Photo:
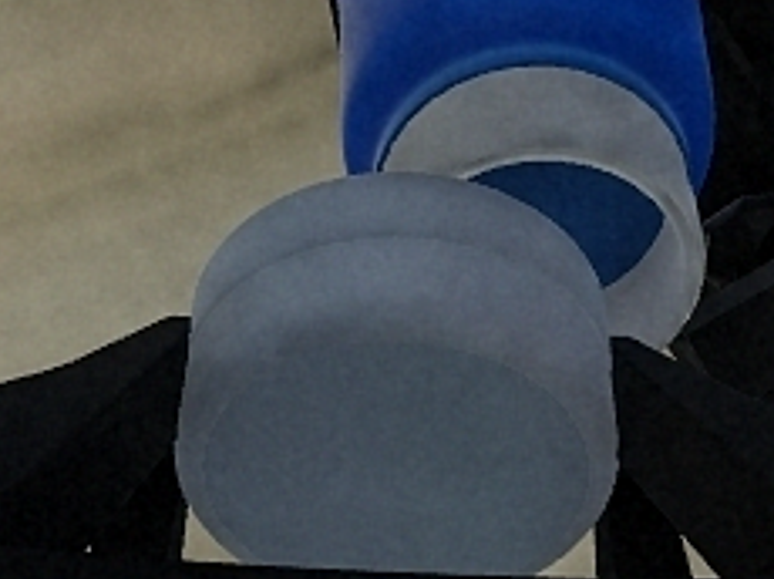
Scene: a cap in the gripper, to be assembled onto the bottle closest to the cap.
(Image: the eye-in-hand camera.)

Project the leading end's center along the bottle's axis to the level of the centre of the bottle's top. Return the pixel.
(401, 263)

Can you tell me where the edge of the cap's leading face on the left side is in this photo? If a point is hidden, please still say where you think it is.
(193, 333)

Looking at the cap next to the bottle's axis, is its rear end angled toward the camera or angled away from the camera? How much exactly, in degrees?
5° away

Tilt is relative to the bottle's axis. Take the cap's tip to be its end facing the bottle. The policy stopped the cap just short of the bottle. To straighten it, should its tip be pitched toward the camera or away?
Its tip should be pitched away from the camera.

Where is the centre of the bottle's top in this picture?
(540, 281)

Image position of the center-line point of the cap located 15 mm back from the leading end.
(396, 439)

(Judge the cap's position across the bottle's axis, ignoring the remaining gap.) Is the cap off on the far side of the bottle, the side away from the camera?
No

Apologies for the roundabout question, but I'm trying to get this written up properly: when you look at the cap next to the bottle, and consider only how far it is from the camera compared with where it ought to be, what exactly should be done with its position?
Move it farther from the camera

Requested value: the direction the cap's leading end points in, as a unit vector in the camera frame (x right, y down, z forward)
[0.03, -0.51, 0.86]

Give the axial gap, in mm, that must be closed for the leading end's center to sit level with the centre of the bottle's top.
11.3 mm
